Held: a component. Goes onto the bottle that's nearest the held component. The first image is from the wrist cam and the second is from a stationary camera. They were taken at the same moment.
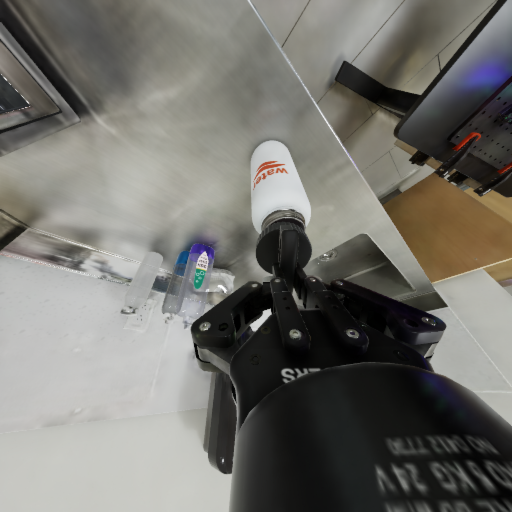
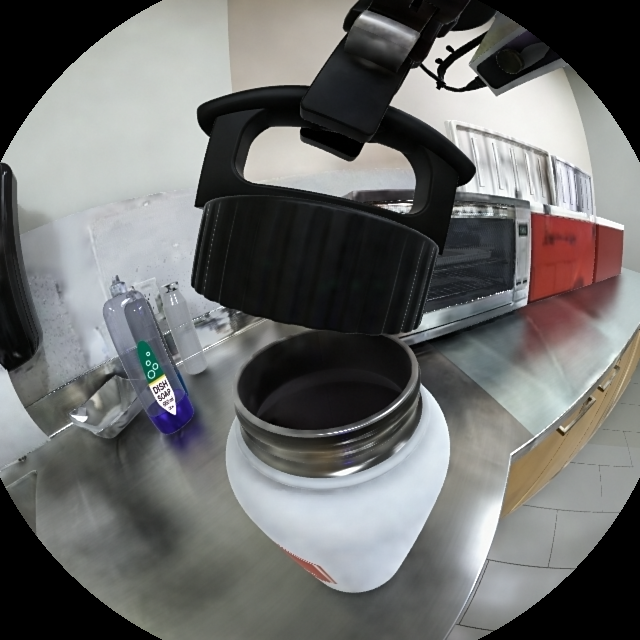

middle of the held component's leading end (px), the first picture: (281, 246)
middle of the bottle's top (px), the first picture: (284, 234)
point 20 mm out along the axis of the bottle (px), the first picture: (286, 244)
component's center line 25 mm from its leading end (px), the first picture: (283, 256)
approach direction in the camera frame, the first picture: [-0.03, -0.79, 0.61]
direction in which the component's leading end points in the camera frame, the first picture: [0.05, -0.53, 0.85]
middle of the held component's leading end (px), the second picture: (307, 293)
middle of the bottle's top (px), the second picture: (322, 363)
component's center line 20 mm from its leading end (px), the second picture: (320, 228)
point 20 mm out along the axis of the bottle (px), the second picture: (312, 303)
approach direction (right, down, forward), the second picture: [0.15, 0.92, 0.36]
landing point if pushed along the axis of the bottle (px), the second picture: (317, 355)
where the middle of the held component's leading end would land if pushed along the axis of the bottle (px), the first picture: (279, 234)
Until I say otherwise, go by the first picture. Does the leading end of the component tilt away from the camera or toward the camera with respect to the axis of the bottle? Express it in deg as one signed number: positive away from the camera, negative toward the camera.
21
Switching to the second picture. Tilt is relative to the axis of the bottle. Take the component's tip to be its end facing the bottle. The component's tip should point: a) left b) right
b
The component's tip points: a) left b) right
a
